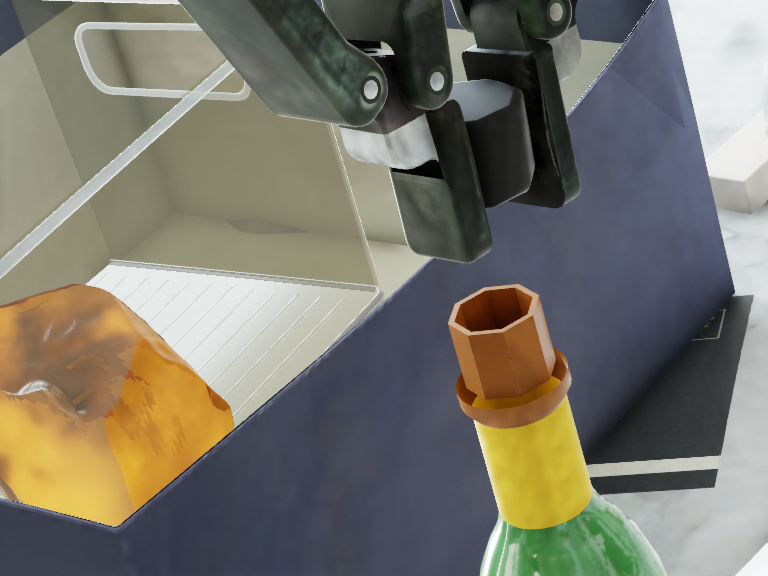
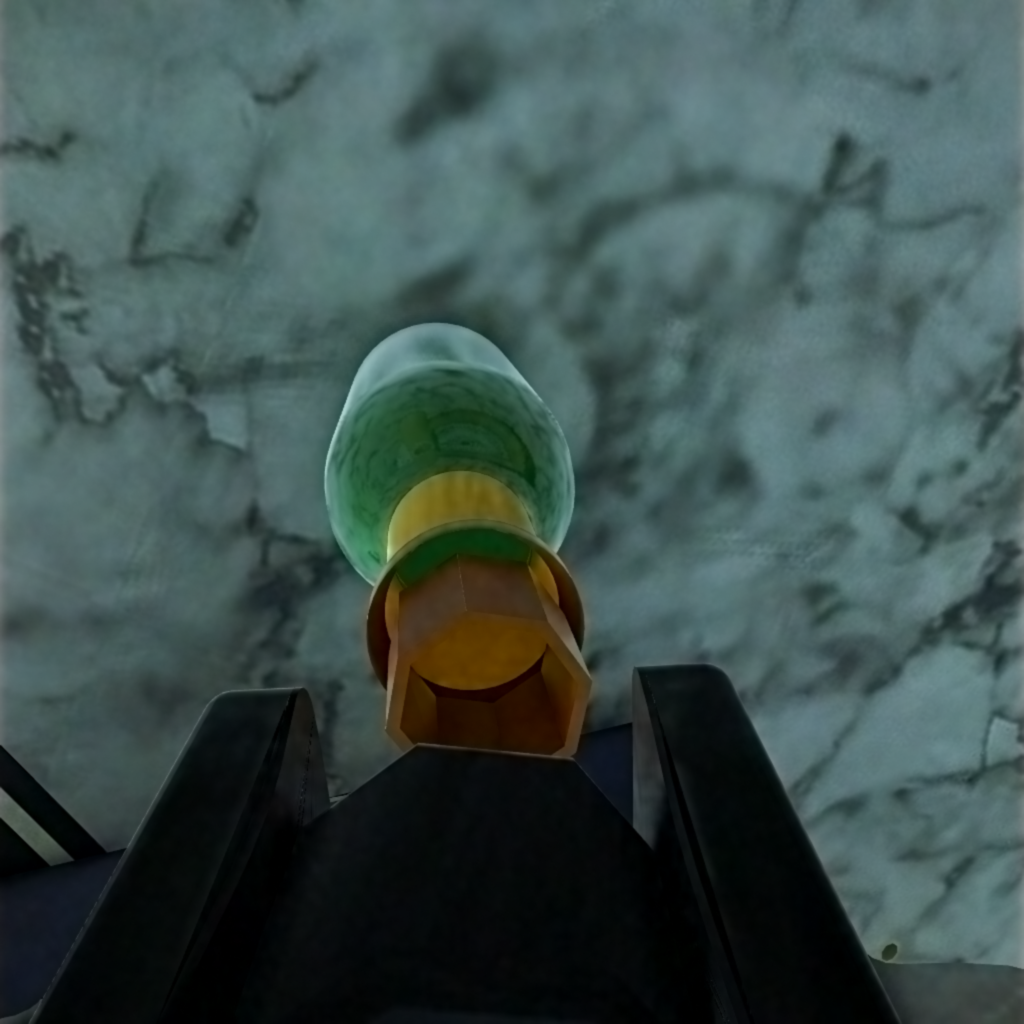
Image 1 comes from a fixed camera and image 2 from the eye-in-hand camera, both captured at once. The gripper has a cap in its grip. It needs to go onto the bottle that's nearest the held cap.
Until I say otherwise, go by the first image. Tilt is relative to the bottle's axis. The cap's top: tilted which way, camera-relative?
Away from the camera.
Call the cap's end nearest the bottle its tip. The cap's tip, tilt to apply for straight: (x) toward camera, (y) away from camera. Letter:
y
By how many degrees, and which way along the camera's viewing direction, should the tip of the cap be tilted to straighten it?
3° away from the camera
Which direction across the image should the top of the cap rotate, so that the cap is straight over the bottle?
Left
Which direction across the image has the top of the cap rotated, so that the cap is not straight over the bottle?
Right
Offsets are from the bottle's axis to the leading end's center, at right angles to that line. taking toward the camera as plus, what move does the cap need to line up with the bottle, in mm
+0.6 mm
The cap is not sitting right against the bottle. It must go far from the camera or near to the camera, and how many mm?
Near to the camera, by 0.6 mm.
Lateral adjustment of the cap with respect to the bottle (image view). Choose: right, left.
Left
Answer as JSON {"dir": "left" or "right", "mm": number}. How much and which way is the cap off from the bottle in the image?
{"dir": "right", "mm": 4.2}
